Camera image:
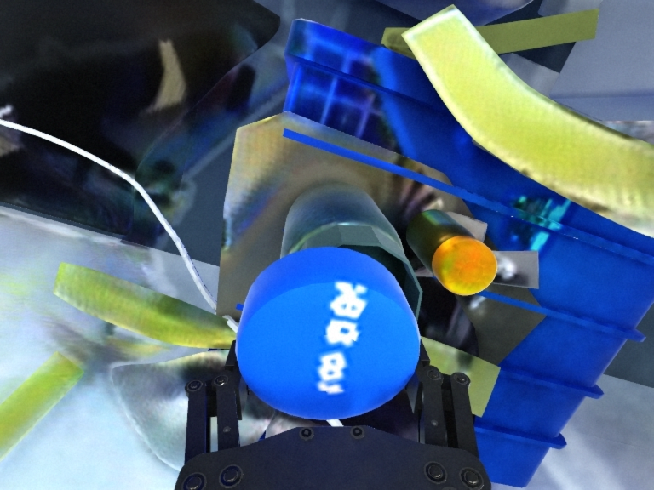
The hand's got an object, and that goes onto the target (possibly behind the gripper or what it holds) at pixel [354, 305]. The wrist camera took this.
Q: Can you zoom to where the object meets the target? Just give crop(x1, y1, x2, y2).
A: crop(140, 150, 450, 460)
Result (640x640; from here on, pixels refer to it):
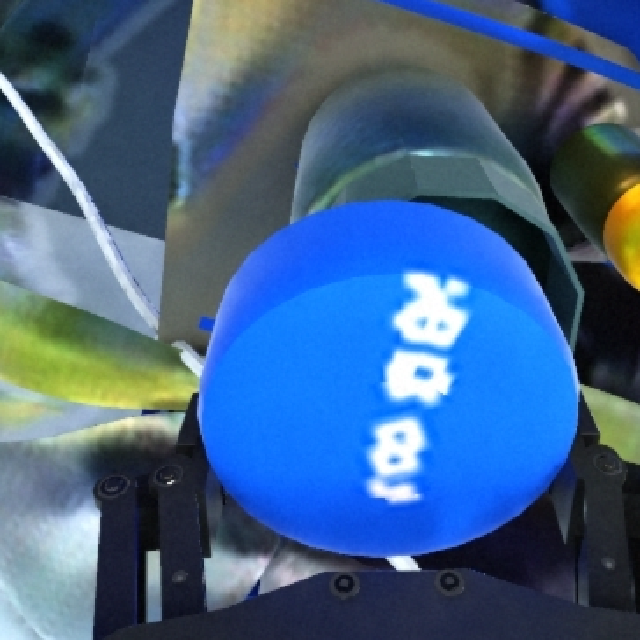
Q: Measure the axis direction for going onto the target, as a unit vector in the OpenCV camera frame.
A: [-0.06, -0.35, 0.93]
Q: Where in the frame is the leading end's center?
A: [383, 346]
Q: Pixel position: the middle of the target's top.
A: [443, 320]
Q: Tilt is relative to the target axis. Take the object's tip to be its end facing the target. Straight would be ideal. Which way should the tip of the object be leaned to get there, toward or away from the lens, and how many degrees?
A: Away from the lens, 5°
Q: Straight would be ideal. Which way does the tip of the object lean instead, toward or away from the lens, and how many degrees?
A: Toward the lens, 5°
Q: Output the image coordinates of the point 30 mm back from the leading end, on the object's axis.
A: [389, 445]
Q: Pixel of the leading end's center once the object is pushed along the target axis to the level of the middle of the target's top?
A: [381, 322]
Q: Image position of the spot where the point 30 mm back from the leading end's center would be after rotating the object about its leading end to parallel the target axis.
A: [392, 432]
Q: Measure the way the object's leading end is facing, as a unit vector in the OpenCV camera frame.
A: [-0.04, -0.44, 0.90]
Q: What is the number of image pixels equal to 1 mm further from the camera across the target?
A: 3.7
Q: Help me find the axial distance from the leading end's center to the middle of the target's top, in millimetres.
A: 10 mm
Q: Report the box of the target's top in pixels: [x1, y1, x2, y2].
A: [302, 189, 581, 435]
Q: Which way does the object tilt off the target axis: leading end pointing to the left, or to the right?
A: Right
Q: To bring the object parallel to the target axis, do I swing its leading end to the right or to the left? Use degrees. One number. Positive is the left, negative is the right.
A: +2
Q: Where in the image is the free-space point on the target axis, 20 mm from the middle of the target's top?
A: [455, 368]
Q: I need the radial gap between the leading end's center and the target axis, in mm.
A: 15 mm
